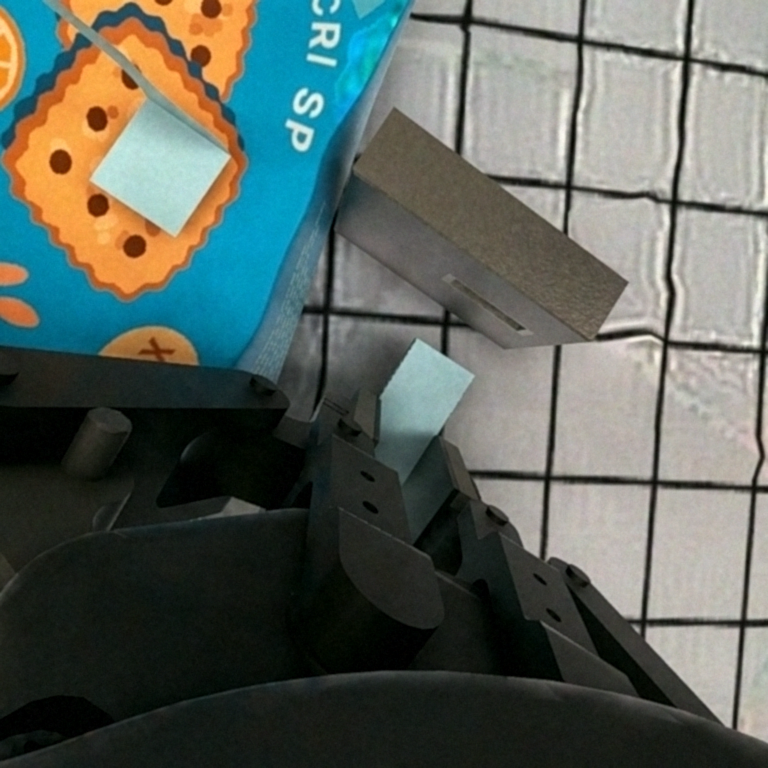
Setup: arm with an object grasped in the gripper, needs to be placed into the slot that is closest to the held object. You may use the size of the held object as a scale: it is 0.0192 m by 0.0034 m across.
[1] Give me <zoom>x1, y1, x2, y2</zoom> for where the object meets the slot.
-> <zoom>320, 200, 570, 450</zoom>
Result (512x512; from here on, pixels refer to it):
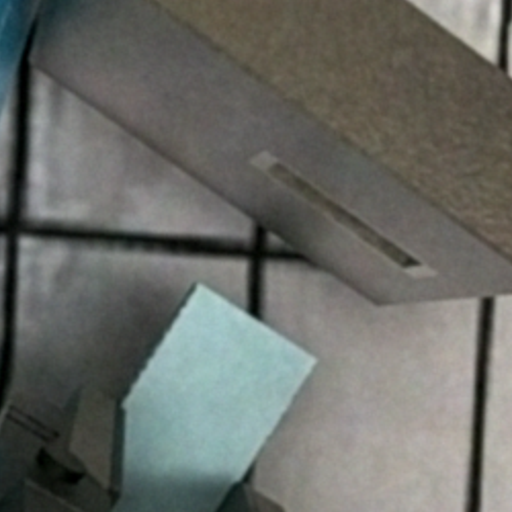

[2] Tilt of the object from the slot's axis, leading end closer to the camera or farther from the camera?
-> Closer

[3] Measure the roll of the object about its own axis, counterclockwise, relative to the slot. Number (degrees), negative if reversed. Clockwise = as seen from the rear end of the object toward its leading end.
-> -1

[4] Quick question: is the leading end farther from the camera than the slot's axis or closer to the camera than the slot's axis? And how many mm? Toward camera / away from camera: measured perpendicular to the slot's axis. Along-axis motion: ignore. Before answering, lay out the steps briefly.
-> Leading end at [256, 320], slot at [342, 216]
Gap along the axis ≈ 16.6 mm
Pushed straight in, it lands at [322, 217]
Its miss has a component of 10.7 px farther from the camera
Scale that way ≈ 2.02 px/mm
Offset = 10.7 / 2.02 = 5.3 mm
=> Farther, 5.3 mm

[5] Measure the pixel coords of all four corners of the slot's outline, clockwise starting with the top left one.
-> [263, 170], [278, 161], [424, 264], [402, 268]

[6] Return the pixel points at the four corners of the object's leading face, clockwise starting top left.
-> [194, 281], [198, 282], [318, 360], [311, 357]

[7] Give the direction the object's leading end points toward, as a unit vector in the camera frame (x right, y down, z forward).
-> [0.53, -0.84, -0.04]

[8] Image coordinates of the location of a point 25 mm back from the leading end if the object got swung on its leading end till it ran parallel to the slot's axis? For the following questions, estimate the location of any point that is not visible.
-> [154, 479]
